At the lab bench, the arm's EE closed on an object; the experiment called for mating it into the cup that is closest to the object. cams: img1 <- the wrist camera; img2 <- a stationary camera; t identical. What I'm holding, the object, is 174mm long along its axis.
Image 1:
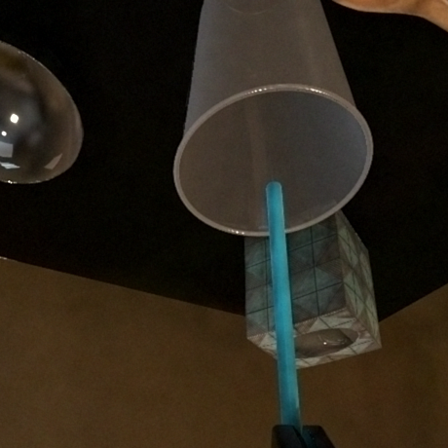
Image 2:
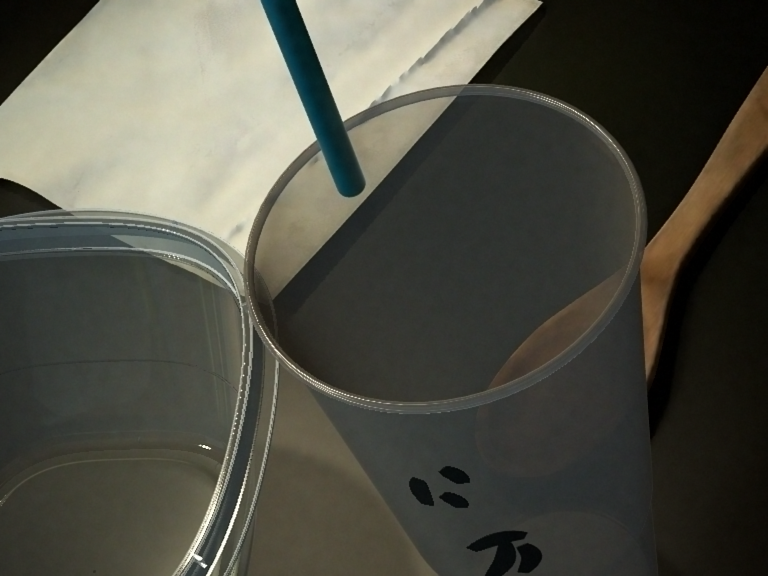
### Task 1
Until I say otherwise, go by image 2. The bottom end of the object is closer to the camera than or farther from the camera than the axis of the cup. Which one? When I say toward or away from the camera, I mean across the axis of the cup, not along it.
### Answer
Farther
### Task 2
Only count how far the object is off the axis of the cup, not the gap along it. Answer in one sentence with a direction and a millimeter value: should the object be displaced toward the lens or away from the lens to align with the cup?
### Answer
It should be displaced 4.5 mm toward the lens.
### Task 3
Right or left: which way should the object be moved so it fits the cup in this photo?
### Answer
right
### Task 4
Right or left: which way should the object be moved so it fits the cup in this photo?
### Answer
right
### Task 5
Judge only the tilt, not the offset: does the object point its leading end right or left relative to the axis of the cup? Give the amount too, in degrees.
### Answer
0°
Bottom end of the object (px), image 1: (273, 186)
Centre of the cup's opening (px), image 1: (270, 175)
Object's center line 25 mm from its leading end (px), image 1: (276, 230)
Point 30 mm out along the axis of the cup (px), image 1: (274, 223)
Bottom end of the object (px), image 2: (352, 187)
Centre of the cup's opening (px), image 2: (440, 236)
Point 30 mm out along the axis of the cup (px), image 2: (412, 154)
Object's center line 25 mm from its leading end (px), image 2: (324, 116)
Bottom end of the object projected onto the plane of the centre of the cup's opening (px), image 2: (374, 245)
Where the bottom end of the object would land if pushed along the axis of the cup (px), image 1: (270, 150)
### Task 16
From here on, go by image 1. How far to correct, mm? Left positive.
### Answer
0.9 mm
